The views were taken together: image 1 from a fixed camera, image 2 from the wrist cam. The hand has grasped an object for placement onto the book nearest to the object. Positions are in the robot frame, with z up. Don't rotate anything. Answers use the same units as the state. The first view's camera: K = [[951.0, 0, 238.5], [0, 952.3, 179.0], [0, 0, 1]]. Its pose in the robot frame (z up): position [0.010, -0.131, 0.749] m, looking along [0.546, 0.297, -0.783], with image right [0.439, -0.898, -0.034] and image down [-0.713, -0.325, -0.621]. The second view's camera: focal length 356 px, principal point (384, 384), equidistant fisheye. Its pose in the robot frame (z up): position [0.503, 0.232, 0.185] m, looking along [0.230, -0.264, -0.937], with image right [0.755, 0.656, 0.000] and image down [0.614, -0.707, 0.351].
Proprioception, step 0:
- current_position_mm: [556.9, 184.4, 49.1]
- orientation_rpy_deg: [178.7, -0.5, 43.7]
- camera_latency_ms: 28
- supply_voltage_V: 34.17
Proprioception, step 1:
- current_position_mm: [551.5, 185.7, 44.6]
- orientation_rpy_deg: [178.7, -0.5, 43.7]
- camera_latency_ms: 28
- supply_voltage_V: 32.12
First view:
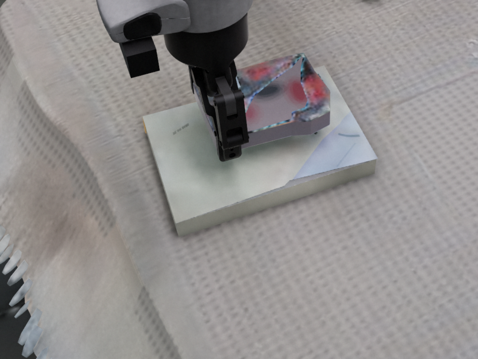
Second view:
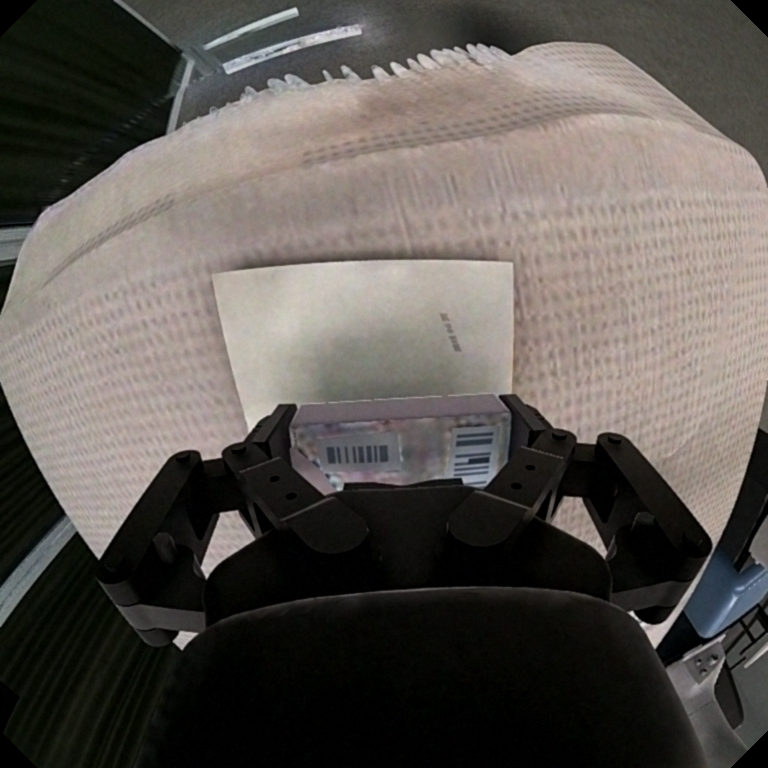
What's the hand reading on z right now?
44.6
